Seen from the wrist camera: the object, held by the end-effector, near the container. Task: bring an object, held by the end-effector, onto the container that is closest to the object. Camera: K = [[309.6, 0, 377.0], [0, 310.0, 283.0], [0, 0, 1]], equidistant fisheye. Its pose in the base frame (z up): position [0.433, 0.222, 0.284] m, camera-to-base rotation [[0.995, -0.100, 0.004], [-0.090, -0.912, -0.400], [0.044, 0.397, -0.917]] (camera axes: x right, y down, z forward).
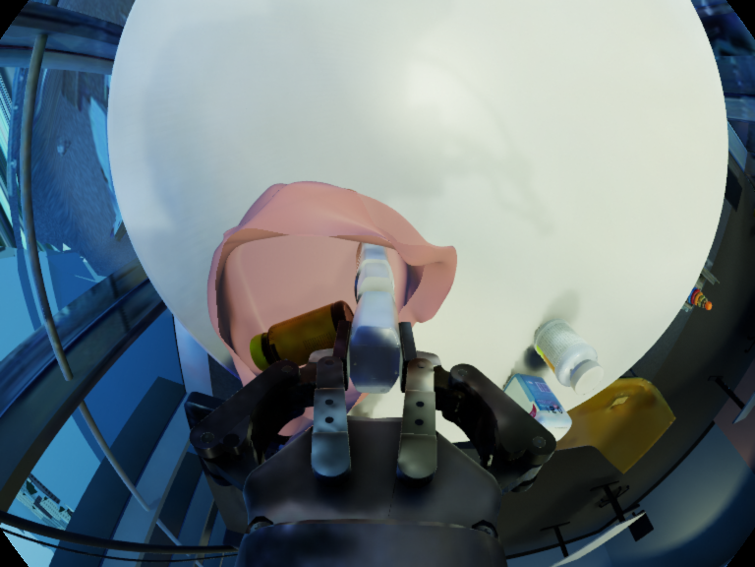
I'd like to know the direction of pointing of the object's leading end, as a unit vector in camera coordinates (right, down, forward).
[0.01, -0.37, 0.93]

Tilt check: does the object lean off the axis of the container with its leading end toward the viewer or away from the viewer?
Away

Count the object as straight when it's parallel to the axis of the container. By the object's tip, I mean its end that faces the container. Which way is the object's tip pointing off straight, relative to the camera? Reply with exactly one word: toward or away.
away

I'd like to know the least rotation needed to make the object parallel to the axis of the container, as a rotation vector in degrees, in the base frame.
[2, 3, 0]

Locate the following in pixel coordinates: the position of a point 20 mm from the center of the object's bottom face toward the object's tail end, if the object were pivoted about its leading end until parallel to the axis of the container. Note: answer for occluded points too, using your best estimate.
[377, 339]

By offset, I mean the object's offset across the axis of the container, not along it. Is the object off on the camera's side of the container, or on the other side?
the other side

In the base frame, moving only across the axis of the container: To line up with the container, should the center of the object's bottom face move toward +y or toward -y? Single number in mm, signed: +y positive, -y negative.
10.5

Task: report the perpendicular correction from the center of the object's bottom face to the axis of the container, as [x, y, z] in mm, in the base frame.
[1.2, 10.5, 0.0]

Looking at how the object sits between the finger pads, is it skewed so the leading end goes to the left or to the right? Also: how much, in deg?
1° right

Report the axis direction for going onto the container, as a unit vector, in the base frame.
[0.00, 0.00, -1.00]

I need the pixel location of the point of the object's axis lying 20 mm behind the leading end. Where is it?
[375, 338]

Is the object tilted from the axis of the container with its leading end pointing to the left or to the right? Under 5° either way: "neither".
neither

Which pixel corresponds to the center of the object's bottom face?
[375, 322]

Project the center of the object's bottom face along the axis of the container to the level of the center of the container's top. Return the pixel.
[375, 319]

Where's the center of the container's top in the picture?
[375, 305]
